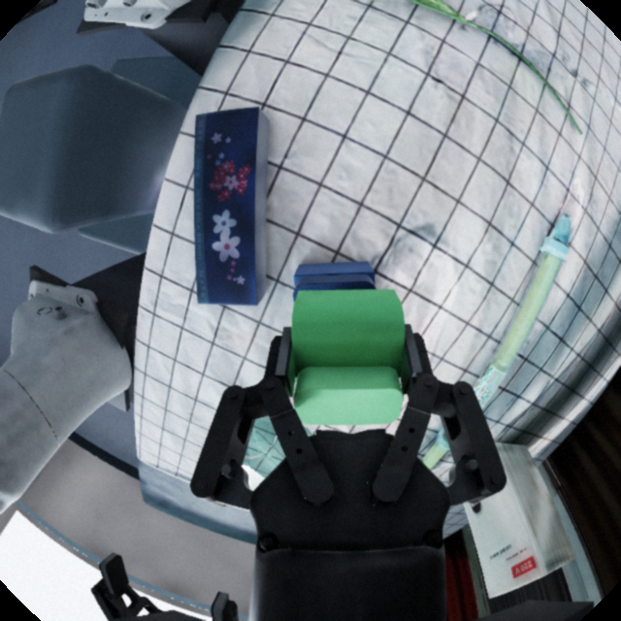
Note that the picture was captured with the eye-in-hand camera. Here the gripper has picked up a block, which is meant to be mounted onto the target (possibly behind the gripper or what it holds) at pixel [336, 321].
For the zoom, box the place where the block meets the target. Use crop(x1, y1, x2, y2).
crop(260, 200, 460, 400)
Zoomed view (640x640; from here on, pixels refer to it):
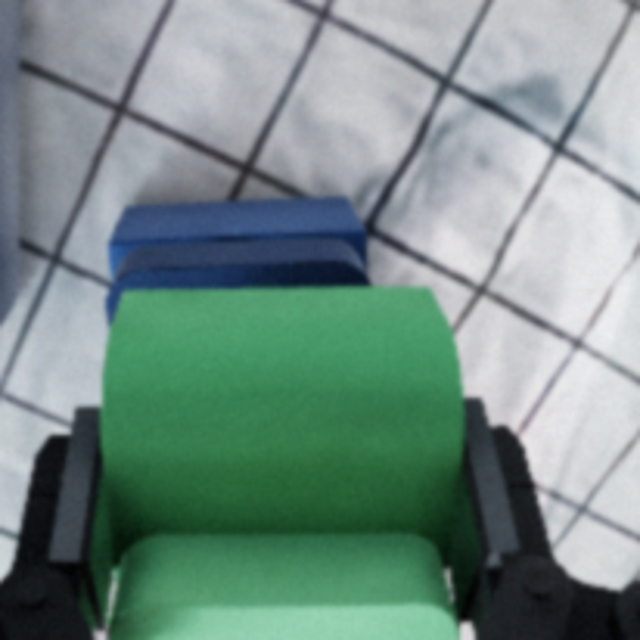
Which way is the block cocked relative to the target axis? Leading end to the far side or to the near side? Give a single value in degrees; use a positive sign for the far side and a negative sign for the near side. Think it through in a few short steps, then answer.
If it were straight, the block would be seen about 27° from end-on
It's seen about 29° from end-on
Its rear end leans 29 - 27 = 2° to the far side, so its leading end points to the near side
Answer: -2
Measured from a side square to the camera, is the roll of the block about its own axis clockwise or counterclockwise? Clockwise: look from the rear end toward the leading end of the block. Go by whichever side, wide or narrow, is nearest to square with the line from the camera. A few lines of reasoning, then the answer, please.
Across its leading end, its midline runs from (131, 426) to (421, 422)
Square to the camera, that would run from (132, 433) to (421, 415)
So it's rolled about 3° clockwise
Answer: Clockwise
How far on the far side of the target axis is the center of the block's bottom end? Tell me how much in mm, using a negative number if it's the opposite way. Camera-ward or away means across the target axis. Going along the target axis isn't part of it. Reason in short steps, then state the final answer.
Leading end at (277, 425), target at (243, 390)
Gap along the axis ≈ 16.1 mm
Pushed straight on, it lands at (274, 392)
Its miss has a component of 4.8 px to the far side
Scale that way ≈ 3.96 px/mm
Offset = 4.8 / 3.96 = 1.2 mm
Answer: +1.2
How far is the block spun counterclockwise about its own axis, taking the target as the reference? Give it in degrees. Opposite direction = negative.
-1
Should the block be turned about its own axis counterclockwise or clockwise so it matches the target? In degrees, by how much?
1° counterclockwise
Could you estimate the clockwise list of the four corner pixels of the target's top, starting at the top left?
(100, 270), (376, 259), (369, 497), (124, 504)
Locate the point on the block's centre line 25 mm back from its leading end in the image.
(280, 489)
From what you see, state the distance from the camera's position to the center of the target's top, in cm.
20.8 cm
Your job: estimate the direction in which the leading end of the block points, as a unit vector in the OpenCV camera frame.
[0.08, -0.42, 0.91]
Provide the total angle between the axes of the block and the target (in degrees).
2
